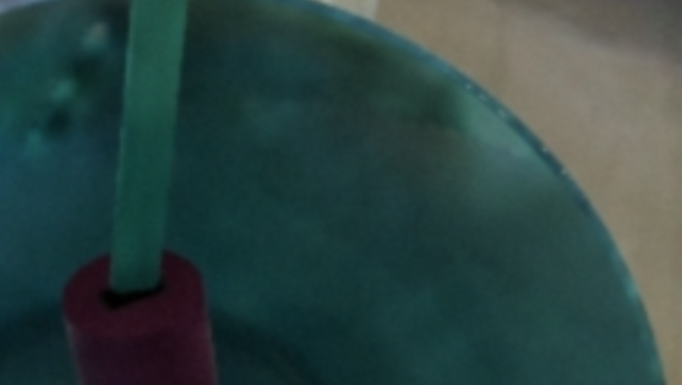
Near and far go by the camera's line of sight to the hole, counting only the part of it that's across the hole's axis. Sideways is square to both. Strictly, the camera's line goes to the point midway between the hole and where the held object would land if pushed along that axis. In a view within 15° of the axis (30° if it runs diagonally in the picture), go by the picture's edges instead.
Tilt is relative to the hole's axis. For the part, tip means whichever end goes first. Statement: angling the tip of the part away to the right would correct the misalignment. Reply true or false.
true
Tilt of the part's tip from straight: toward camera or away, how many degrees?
Toward, 7.4°
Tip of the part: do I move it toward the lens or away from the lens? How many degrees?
Away from the lens, 7.4°
